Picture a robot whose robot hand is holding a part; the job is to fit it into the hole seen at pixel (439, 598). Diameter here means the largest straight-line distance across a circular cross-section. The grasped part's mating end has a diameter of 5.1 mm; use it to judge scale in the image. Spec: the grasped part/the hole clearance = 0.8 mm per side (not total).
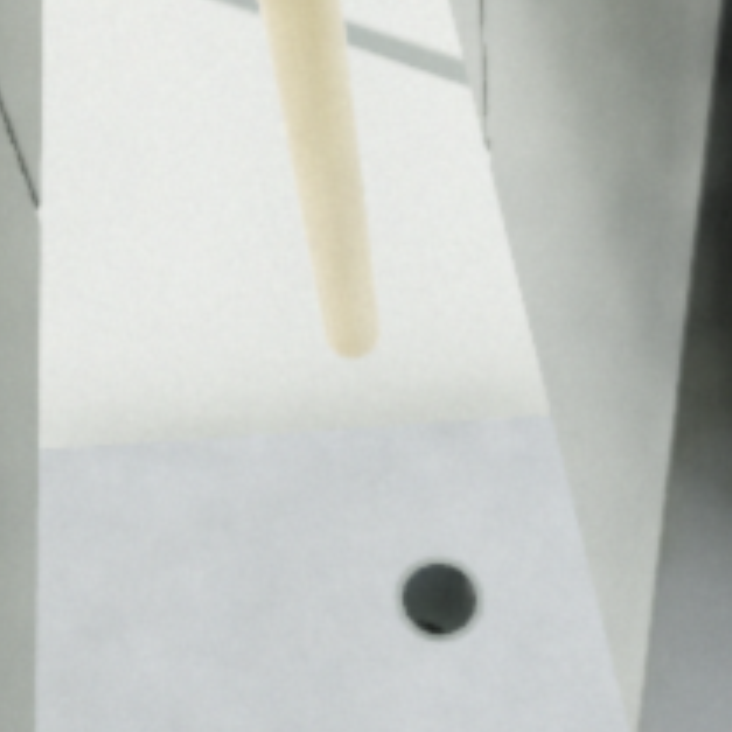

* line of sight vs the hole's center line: 19 degrees
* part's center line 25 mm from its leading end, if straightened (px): (379, 214)

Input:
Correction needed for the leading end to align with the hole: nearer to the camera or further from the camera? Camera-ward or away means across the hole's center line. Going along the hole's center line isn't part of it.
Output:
nearer

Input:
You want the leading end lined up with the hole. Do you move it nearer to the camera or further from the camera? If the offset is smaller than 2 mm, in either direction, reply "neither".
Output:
nearer
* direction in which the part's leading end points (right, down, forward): [0.06, 0.27, 0.96]
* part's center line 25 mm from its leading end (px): (337, 238)

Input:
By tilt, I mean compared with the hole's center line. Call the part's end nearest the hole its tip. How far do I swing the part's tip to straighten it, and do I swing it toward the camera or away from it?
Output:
7°, toward the camera

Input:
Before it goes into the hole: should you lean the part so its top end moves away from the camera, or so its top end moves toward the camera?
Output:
away
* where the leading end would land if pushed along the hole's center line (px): (343, 378)

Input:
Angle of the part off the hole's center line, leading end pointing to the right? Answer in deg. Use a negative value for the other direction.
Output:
6

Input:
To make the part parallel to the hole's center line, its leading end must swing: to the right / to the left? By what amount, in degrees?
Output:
6 degrees left
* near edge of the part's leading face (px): (345, 361)
